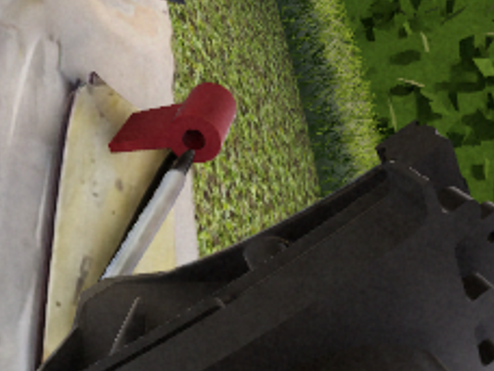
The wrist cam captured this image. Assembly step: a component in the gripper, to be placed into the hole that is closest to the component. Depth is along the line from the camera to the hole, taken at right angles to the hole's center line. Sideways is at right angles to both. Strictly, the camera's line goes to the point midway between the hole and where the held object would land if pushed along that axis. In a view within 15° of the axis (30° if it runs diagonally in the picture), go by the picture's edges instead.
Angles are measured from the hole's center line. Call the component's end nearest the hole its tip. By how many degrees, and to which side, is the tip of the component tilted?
2° to the right
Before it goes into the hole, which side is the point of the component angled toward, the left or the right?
It's angled toward the right.
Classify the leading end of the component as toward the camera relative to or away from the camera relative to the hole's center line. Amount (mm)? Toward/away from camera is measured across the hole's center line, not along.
away, 0.3 mm
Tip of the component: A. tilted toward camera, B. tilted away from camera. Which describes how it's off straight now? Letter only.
A
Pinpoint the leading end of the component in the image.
[191, 151]
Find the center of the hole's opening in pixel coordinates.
[193, 139]
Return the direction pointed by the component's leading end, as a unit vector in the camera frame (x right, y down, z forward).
[0.39, -0.60, 0.70]
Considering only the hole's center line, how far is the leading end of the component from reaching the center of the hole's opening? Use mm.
8.9 mm
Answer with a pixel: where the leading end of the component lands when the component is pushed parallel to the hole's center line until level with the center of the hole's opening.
[196, 142]
